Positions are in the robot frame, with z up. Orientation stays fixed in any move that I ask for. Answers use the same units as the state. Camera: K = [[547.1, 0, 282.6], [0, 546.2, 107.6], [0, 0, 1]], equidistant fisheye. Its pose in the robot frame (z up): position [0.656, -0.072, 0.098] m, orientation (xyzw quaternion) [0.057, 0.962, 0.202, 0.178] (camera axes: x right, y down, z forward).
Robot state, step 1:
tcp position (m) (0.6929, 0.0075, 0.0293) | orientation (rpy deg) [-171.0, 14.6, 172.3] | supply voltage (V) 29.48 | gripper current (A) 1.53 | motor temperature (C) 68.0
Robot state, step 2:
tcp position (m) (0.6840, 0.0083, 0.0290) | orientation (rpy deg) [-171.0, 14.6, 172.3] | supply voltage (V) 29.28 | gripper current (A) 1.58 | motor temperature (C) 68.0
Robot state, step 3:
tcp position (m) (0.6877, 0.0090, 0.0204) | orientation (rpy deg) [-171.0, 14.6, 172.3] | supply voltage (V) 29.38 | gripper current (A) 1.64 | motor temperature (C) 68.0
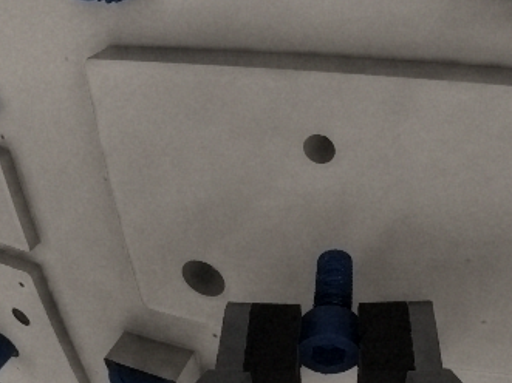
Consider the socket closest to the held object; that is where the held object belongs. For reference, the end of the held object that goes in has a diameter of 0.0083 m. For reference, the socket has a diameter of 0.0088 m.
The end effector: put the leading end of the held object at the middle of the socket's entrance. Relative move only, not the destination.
(0.0102, -0.0136, -0.0303)
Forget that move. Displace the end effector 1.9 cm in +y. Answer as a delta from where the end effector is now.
(0.0000, 0.0190, 0.0000)
